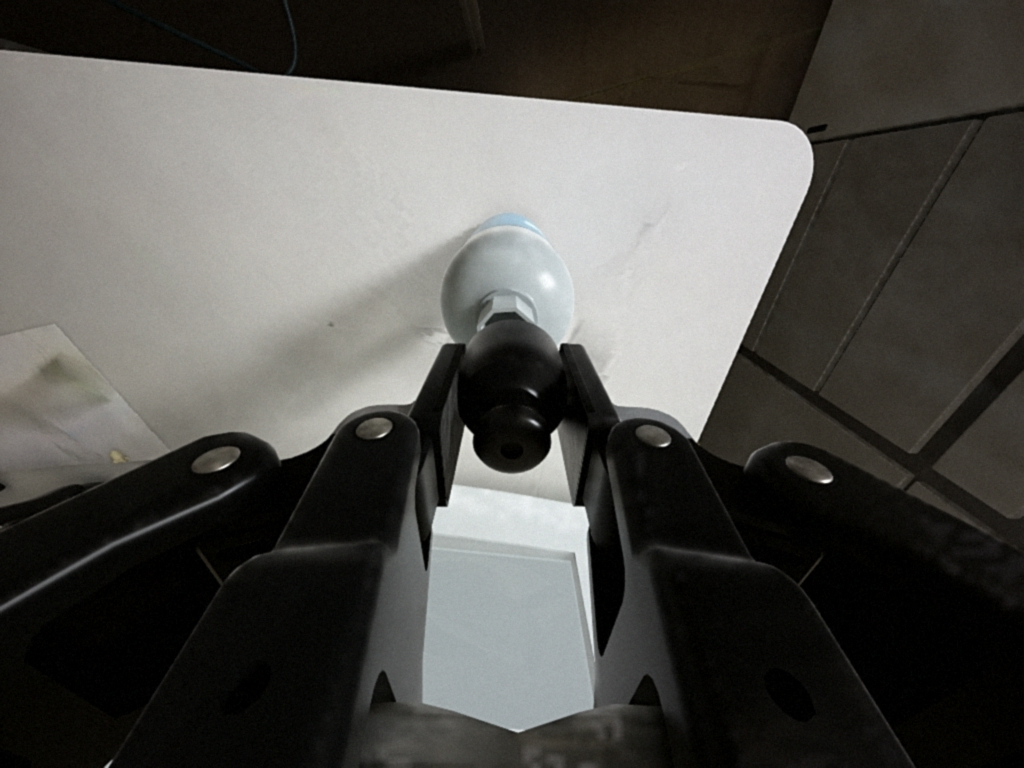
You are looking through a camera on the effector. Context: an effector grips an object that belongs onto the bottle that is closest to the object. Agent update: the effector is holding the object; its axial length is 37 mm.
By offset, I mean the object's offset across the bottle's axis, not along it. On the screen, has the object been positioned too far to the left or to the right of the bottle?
It has been positioned too far to the right.
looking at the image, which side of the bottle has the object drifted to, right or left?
right
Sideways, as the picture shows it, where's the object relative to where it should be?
Too far right
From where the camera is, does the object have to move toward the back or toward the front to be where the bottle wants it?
back
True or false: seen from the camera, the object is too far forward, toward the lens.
True
